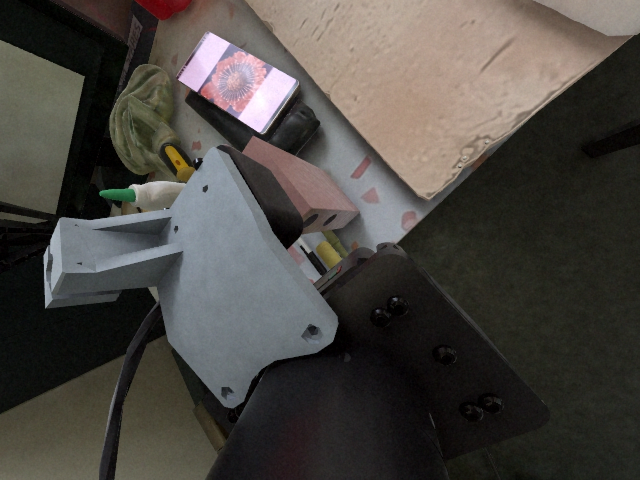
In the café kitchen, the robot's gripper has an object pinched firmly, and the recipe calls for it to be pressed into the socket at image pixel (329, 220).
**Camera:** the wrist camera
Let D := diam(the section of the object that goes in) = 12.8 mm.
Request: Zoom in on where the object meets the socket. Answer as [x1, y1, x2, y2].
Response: [260, 180, 360, 280]
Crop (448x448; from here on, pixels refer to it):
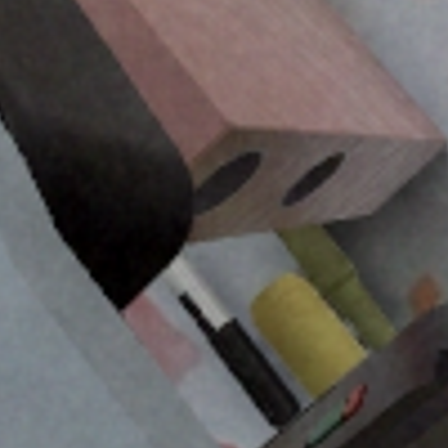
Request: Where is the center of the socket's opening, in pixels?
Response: (313, 180)
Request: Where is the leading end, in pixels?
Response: (270, 290)
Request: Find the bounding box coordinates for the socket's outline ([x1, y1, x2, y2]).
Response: [281, 153, 344, 206]
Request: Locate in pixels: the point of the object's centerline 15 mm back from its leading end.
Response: (321, 354)
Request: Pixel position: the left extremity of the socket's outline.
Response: (282, 205)
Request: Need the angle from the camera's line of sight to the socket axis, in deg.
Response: 76°
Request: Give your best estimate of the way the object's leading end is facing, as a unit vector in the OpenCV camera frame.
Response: [-0.62, -0.76, 0.21]
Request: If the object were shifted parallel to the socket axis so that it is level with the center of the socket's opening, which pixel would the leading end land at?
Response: (237, 249)
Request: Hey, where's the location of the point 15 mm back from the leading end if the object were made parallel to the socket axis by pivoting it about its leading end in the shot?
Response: (320, 355)
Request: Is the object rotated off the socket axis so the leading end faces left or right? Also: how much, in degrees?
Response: Left, 1°
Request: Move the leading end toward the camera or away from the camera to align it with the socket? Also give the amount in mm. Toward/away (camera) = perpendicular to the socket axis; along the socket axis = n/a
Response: Hard to tell from this view: probably between 12 mm toward and 2 mm away. A closer look or another angle would help.
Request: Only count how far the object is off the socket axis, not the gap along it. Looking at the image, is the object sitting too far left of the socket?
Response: Yes
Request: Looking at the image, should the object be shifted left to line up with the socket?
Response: No
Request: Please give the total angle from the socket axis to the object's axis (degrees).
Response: 1°
